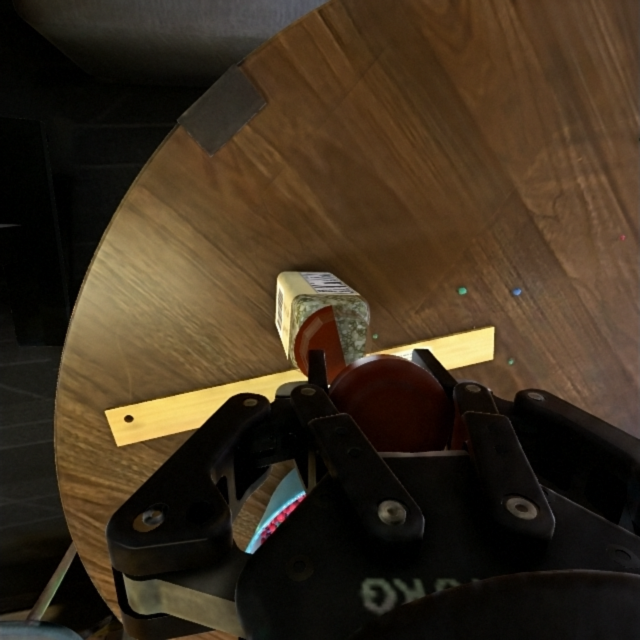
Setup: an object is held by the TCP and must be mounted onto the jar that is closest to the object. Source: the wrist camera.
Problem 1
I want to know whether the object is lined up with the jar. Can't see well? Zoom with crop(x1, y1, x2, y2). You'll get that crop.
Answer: crop(230, 220, 490, 480)
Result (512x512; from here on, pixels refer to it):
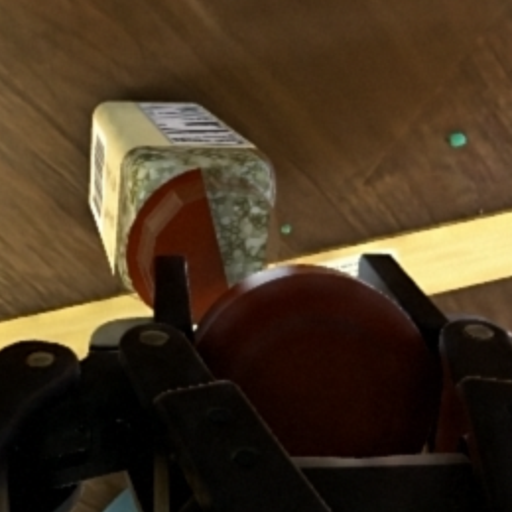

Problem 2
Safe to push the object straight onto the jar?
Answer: Not yet. Swing the object's back end 10.3 deg right and 14.8 deg down in the image, pivoting on its leading end. Shift the object 2.4 mm left and 6.5 mm up in the image. Then slide it straight on.

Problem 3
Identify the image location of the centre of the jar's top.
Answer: [222, 262]

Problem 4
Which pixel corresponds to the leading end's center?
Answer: [298, 379]

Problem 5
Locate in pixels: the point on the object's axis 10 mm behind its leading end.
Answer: [309, 397]

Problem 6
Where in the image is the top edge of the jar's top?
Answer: [224, 185]

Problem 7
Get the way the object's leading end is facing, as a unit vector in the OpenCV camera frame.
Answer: [-0.04, -0.06, 1.00]

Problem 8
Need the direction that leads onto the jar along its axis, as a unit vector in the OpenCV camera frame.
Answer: [-0.22, -0.30, 0.93]

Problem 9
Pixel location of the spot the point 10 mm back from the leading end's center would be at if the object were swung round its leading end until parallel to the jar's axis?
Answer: [319, 409]

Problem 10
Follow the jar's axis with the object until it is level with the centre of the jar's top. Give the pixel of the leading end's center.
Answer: [231, 285]
